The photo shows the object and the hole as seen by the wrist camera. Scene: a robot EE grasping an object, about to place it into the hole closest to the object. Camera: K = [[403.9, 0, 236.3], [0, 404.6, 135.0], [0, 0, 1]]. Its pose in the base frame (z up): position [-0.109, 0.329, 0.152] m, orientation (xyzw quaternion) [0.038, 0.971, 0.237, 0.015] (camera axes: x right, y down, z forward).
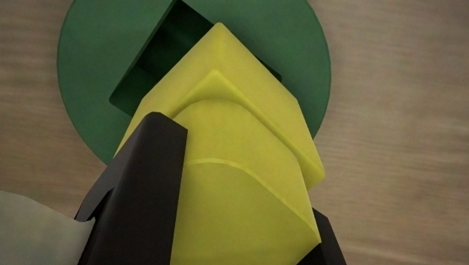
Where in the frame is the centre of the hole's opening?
[194, 89]
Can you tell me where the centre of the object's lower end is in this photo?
[219, 101]
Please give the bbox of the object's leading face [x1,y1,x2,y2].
[139, 19, 299, 168]
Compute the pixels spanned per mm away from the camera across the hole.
3.2
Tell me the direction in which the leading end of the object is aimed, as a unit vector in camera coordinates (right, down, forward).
[-0.02, -0.46, 0.89]
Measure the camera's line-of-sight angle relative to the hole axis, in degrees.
22.0 deg
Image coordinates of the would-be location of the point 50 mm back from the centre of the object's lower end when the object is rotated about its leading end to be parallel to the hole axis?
[205, 217]
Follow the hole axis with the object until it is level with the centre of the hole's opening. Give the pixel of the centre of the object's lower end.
[220, 93]
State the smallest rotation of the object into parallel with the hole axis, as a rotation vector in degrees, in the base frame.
[0, 2, 0]
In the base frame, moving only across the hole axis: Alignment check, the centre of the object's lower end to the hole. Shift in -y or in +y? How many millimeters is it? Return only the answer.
-y, 1.8 mm
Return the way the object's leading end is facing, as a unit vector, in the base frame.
[0.03, 0.00, -1.00]
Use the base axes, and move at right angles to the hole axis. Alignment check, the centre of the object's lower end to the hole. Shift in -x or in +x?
+x
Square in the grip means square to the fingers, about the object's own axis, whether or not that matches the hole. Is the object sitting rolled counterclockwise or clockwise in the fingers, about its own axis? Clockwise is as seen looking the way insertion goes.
clockwise
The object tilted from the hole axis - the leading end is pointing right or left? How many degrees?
left, 1.6 deg
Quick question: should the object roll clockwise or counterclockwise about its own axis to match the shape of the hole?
counterclockwise
